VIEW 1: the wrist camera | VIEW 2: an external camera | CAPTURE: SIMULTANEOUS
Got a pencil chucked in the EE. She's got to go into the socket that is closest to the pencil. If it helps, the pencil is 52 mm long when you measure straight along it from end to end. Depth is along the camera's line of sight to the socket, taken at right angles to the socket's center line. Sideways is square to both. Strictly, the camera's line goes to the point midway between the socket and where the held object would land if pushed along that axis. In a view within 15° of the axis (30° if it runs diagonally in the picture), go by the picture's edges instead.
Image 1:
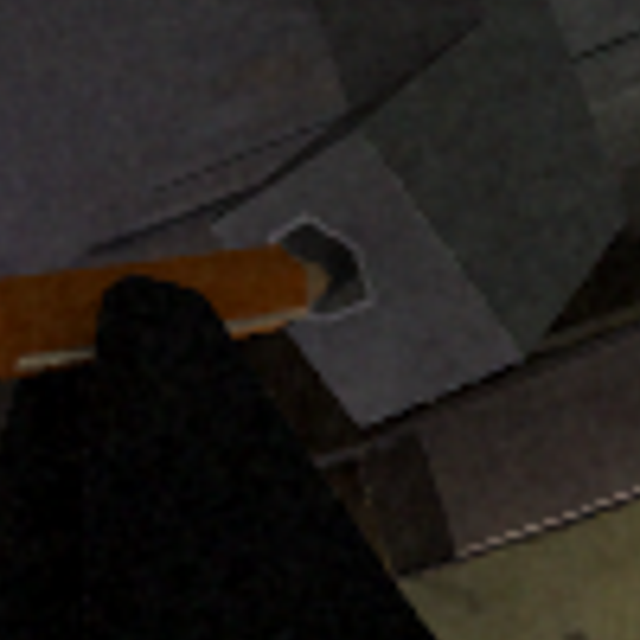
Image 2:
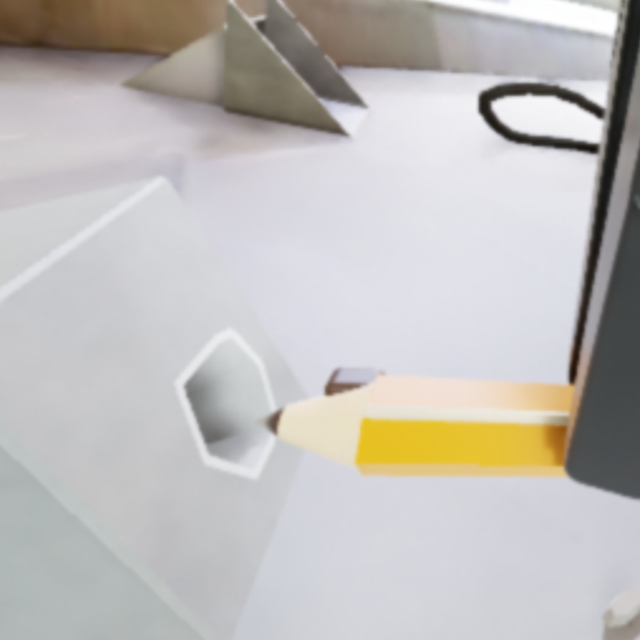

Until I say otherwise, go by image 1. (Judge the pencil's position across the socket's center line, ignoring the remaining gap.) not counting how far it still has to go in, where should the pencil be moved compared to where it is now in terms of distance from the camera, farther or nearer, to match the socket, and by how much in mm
farther, 4.9 mm

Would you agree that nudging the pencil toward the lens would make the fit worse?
Yes

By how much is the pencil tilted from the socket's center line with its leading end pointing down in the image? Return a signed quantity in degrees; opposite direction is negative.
22

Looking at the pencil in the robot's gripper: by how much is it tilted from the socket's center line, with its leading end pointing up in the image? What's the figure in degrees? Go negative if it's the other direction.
-22

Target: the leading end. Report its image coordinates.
(332, 277)

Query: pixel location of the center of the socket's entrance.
(320, 271)

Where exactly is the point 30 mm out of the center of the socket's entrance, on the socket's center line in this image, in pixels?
(177, 403)

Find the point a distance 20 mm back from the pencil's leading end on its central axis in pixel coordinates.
(215, 297)

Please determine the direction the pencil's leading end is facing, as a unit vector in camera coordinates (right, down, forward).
[0.70, 0.03, 0.72]

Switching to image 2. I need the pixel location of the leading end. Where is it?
(254, 421)

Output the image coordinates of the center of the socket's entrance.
(234, 403)

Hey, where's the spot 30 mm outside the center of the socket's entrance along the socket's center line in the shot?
(526, 318)

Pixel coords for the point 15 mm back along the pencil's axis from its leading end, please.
(423, 426)

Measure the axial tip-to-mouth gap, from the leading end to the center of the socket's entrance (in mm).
3.9

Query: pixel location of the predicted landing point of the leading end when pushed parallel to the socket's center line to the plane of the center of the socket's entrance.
(210, 434)

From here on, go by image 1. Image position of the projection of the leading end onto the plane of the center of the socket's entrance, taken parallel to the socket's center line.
(349, 261)

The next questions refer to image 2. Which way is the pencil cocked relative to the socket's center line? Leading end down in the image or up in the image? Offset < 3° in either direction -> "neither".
Up

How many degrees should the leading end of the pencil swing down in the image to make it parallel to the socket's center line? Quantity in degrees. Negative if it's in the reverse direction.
22

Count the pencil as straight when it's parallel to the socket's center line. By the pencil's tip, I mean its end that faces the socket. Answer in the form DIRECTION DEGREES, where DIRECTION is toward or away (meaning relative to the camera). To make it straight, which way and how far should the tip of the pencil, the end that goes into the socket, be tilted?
away 9

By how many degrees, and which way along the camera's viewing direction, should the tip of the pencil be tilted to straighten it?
9° away from the camera
